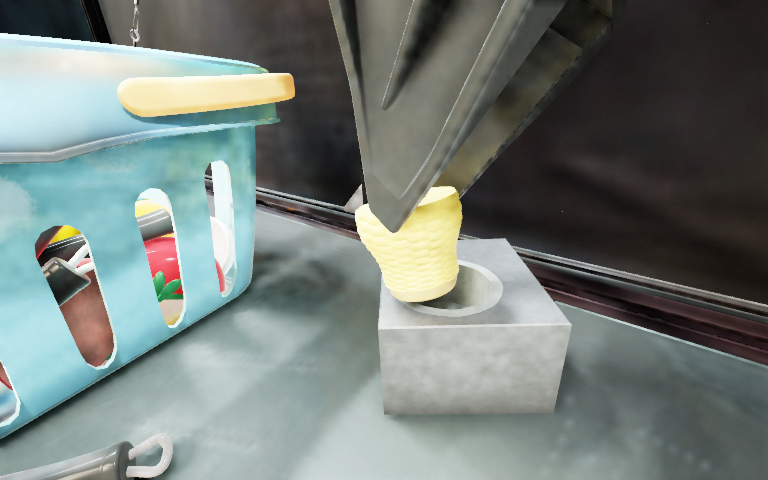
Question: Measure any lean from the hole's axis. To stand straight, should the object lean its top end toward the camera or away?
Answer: toward
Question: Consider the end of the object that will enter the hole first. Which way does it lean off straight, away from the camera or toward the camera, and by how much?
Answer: Toward the camera, 6.2°
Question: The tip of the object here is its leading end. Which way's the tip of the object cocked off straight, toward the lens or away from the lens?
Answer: Toward
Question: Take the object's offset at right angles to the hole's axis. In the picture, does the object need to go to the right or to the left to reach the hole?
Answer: It needs to go to the right.
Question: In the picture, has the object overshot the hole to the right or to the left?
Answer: It has overshot to the left.
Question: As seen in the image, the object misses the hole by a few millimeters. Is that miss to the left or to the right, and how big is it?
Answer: To the left, 8 mm
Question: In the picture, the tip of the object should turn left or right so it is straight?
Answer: left
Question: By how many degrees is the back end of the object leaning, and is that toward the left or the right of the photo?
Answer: 11.3°, toward the left.
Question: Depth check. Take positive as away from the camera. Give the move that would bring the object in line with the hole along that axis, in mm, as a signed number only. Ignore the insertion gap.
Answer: +10
